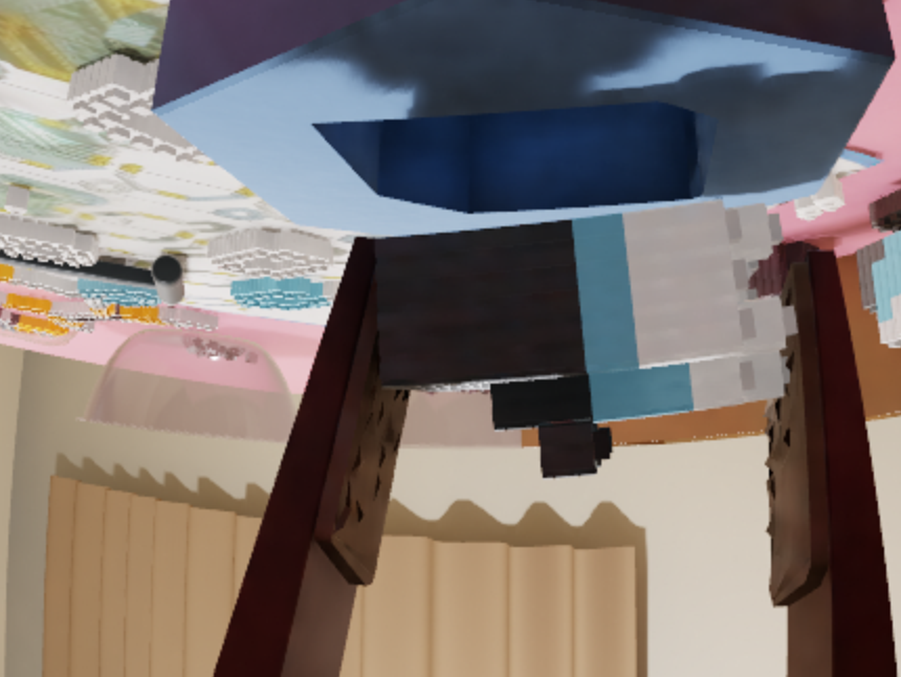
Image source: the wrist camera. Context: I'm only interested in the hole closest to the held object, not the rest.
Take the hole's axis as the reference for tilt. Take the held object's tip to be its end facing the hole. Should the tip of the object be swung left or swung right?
It should be swung right.
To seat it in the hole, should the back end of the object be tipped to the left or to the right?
left
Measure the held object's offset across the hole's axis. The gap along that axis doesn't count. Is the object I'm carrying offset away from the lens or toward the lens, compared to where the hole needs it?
It's offset away from the lens.
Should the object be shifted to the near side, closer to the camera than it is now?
Yes
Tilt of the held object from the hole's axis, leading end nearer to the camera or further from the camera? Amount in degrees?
3 degrees nearer
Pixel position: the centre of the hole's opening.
(532, 168)
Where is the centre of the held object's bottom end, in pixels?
(588, 246)
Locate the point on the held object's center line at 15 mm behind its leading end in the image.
(599, 357)
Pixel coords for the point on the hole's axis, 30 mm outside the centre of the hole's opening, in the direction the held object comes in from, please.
(536, 392)
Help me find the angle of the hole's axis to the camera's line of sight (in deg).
72
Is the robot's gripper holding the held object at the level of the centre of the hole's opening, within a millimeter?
no
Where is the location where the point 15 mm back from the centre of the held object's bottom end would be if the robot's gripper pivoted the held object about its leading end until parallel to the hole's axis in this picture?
(592, 357)
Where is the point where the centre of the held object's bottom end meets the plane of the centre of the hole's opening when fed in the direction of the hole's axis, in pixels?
(584, 171)
